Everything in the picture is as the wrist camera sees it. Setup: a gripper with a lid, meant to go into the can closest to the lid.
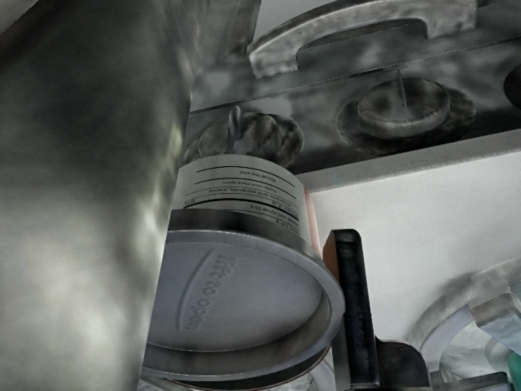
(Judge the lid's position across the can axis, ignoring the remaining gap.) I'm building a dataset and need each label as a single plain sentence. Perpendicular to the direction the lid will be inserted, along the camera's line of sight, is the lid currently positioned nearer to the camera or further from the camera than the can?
It is positioned nearer to the camera.

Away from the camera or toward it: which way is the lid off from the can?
toward

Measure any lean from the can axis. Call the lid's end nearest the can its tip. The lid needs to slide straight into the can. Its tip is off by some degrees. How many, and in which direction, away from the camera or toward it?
5 degrees, toward the camera.

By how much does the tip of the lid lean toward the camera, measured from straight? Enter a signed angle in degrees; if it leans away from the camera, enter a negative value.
5°
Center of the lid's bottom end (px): [205, 292]
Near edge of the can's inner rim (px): [235, 273]
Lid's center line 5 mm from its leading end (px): [204, 310]
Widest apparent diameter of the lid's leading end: 251 px
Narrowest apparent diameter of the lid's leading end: 140 px
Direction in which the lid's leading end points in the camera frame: [-0.03, -0.71, 0.70]
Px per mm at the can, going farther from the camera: 1.8
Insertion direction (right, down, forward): [-0.02, -0.65, 0.76]
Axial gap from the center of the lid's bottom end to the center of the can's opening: 9.9 mm
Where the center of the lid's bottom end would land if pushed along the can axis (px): [208, 261]
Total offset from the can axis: 35.8 mm
